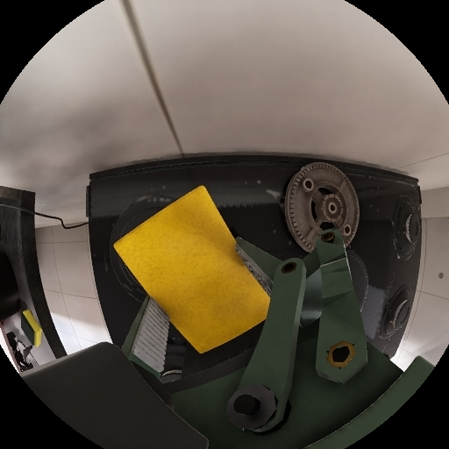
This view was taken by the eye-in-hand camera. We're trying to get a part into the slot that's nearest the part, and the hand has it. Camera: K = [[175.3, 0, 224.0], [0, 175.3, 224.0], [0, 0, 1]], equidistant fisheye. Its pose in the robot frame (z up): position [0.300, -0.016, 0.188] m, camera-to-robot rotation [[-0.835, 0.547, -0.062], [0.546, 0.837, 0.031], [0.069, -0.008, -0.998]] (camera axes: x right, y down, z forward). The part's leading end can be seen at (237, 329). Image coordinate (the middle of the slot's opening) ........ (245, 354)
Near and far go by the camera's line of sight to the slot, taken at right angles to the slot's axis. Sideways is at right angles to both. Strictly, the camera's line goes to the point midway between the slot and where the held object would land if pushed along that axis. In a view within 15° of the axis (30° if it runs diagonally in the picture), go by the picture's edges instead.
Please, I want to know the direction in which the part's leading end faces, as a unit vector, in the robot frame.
[0.02, 1.00, -0.09]
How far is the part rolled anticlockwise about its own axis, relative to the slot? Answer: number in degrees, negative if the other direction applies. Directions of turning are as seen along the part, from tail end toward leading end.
0
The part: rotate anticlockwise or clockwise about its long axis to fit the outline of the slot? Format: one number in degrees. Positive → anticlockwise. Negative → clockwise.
0
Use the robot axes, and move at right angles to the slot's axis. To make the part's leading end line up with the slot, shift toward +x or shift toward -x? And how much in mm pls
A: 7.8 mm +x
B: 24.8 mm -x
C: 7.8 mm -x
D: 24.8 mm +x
A
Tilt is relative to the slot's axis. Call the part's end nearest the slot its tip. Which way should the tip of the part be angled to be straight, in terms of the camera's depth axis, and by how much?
Toward the camera, 5°
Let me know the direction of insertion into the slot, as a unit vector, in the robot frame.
[0.00, 1.00, 0.00]
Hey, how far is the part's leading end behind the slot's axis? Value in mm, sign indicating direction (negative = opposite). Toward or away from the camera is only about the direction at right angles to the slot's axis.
6.7
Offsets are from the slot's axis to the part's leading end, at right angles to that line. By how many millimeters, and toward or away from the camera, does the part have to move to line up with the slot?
6.7 mm toward the camera.
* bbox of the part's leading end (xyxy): [200, 300, 280, 355]
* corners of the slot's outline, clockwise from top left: (208, 365), (279, 325), (288, 337), (208, 380)
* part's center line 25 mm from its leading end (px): (222, 311)
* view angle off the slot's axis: 50°
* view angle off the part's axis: 53°
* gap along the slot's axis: 24.8 mm
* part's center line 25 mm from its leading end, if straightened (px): (222, 310)
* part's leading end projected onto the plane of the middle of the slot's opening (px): (251, 345)
